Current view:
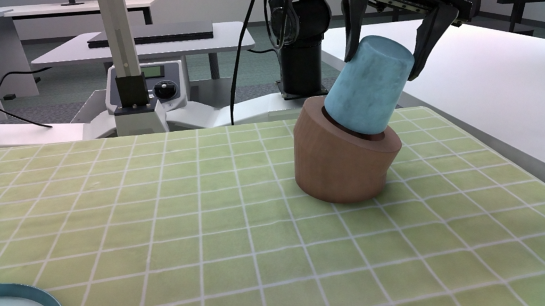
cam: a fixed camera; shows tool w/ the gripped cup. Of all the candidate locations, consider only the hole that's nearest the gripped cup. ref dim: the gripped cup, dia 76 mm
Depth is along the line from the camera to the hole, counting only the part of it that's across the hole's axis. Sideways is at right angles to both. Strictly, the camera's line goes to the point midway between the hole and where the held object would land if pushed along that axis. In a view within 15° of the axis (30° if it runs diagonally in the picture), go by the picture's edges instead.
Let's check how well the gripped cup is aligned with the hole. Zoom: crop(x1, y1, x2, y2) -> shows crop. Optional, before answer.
crop(260, 10, 430, 180)
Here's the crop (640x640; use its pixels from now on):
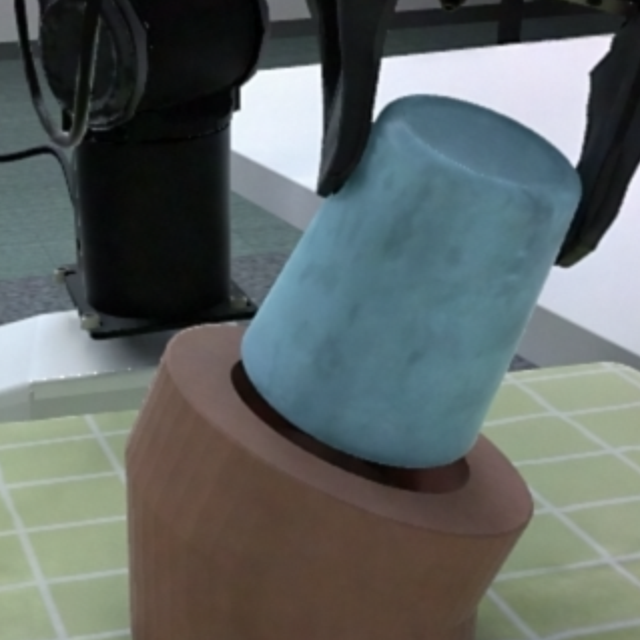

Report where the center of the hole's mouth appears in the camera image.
(350, 420)

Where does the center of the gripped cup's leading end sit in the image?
(359, 385)

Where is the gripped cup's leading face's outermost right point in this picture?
(474, 442)

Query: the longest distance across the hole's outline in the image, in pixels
262 px

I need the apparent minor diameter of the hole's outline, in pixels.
88 px

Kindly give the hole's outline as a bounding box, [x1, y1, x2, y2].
[230, 355, 469, 493]

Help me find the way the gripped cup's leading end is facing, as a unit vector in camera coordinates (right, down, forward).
[-0.26, 0.71, 0.65]

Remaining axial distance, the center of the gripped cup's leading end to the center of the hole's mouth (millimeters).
8 mm

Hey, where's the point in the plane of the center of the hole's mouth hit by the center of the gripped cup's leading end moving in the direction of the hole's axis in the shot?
(347, 408)

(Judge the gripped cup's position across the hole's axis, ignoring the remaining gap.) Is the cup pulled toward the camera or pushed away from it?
pushed

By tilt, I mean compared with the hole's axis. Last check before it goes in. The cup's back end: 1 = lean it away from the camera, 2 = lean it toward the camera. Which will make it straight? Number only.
1

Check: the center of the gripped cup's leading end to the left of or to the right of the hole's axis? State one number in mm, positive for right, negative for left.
-2

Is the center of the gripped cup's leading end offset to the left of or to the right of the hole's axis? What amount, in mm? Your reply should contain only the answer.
Left, 2 mm
